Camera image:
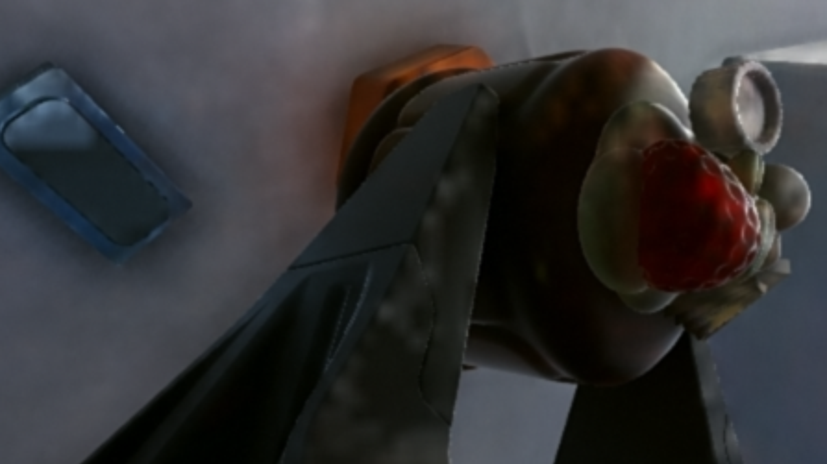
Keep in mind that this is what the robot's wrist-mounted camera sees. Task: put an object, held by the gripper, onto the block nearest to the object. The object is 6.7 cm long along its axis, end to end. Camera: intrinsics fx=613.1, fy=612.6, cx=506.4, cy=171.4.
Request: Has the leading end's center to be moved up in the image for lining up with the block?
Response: Yes
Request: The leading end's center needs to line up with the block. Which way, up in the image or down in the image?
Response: Up
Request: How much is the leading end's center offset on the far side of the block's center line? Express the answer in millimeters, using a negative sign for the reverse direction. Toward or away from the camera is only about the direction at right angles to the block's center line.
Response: -4.1
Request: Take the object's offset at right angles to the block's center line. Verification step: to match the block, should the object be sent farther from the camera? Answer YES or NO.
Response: YES
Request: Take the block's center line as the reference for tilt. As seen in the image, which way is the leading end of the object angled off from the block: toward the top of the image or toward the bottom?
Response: bottom
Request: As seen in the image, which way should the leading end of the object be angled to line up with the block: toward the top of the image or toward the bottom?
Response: top
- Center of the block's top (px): (460, 155)
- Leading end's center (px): (469, 214)
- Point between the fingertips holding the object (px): (563, 172)
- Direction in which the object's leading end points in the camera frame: [-0.69, 0.06, 0.72]
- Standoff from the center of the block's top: 14.4 mm
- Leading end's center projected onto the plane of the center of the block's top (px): (430, 199)
